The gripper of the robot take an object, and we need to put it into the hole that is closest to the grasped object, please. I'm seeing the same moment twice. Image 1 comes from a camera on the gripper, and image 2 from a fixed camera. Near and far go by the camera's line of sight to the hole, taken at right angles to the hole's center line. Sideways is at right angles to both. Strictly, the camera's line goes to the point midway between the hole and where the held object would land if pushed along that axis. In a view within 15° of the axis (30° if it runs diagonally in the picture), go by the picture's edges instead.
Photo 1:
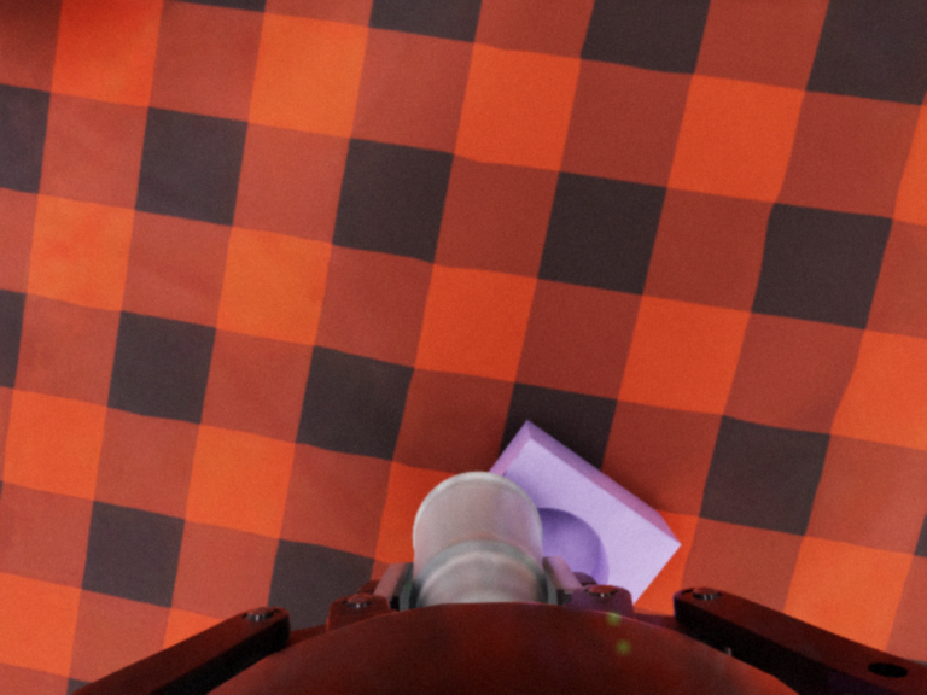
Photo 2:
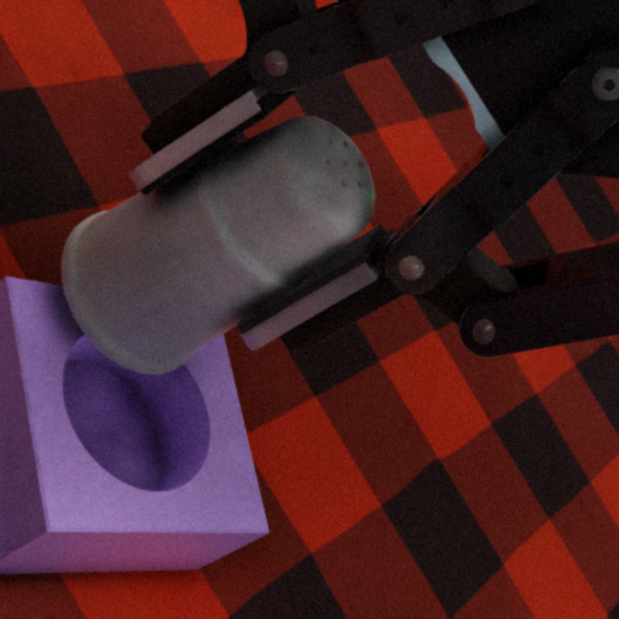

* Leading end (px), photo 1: (477, 533)
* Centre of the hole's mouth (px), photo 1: (544, 569)
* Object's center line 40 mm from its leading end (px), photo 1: (480, 594)
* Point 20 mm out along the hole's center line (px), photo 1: (548, 599)
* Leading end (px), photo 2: (130, 294)
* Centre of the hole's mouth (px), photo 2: (139, 406)
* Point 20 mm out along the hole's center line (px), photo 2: (190, 372)
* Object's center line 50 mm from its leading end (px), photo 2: (272, 208)
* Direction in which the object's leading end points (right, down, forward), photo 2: [-0.72, 0.38, 0.59]
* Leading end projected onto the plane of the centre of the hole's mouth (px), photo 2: (115, 305)
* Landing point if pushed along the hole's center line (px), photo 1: (478, 525)

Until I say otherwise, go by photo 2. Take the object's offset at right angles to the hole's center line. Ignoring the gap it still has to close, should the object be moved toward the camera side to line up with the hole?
Yes

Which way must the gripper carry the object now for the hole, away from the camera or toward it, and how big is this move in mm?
Toward the camera, 13.9 mm.

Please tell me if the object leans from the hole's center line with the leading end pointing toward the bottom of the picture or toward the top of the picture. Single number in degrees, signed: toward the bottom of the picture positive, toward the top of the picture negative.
-4

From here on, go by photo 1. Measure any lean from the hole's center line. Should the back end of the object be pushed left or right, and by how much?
Left, 4°

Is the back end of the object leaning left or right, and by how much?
Right, 4°
